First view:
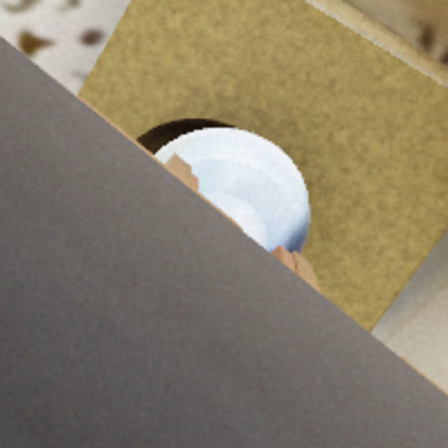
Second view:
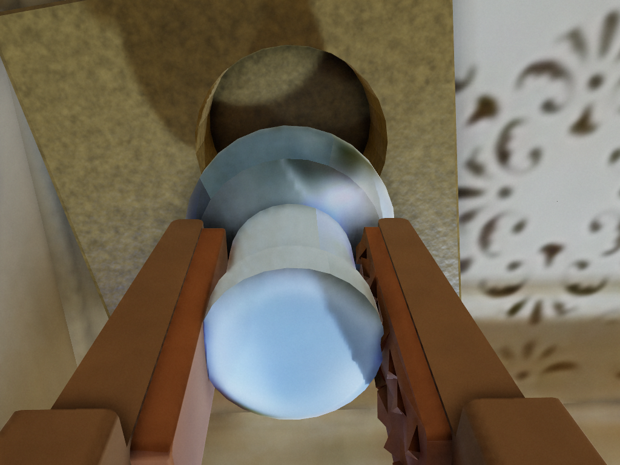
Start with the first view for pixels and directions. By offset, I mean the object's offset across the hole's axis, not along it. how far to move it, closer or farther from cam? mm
farther, 6.8 mm
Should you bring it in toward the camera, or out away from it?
Out away from it
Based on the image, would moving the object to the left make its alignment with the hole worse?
No
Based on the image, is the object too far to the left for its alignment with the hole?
No
